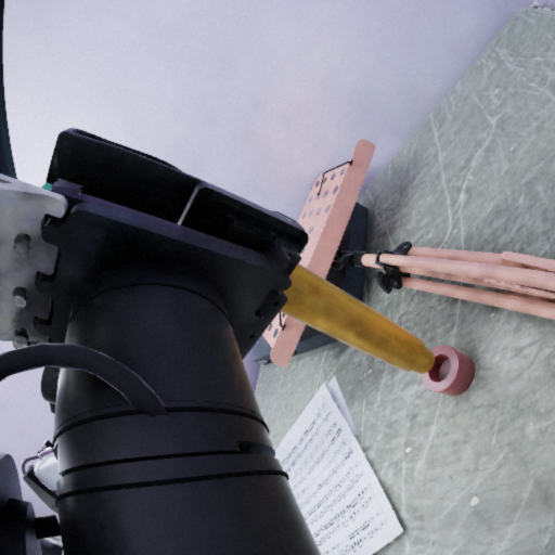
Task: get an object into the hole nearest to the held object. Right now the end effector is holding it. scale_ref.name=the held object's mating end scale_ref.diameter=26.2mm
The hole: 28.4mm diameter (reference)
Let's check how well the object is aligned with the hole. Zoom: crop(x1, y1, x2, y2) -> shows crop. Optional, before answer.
crop(340, 280, 490, 430)
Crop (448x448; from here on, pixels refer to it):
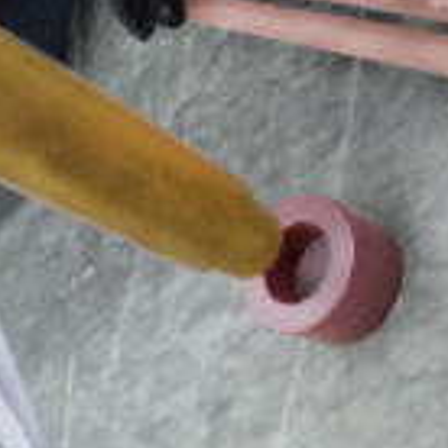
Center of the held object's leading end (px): [253, 245]
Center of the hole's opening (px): [295, 263]
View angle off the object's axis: 42°
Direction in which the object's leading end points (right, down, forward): [0.85, 0.47, 0.23]
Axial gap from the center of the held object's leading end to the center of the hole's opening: 0.0292 m
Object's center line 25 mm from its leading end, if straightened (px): [200, 226]
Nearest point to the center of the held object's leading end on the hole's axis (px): [242, 244]
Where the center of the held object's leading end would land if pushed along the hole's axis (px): [306, 263]
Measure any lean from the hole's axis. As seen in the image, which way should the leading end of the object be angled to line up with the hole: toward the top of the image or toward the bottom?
top
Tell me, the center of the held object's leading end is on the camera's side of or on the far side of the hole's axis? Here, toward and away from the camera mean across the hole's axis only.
Camera's side
